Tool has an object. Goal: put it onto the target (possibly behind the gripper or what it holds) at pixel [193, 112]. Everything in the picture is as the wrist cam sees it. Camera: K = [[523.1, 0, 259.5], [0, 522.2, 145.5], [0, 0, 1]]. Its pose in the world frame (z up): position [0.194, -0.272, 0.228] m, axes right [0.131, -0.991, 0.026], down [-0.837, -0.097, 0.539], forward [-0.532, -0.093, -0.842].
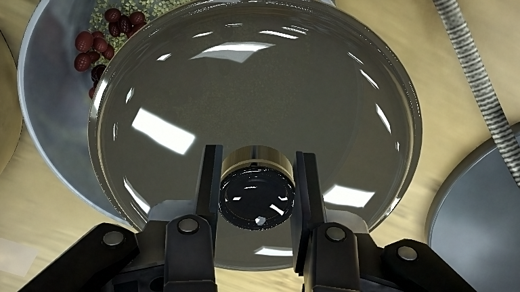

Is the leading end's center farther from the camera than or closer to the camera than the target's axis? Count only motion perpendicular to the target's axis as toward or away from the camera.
farther
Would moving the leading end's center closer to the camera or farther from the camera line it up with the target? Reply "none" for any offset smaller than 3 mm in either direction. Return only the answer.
closer
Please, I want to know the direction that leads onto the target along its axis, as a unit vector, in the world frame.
[0.00, 0.00, -1.00]
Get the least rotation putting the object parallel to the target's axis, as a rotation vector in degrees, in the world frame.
[1, 1, 0]
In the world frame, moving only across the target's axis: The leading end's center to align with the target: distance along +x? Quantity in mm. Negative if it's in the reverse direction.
11
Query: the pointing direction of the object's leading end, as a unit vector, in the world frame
[0.02, -0.01, -1.00]
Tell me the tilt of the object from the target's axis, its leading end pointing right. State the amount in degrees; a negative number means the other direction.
1
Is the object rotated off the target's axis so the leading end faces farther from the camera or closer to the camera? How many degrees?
1 degree closer
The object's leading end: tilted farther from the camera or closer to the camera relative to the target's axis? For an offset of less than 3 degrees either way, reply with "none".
none
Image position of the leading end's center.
[255, 151]
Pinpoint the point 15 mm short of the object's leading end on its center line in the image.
[256, 176]
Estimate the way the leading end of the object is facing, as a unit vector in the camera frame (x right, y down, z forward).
[-0.01, -0.55, 0.83]
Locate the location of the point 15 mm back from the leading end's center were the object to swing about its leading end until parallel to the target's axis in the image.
[256, 175]
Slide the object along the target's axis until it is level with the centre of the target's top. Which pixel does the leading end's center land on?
[255, 145]
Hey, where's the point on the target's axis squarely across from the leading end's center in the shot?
[192, 119]
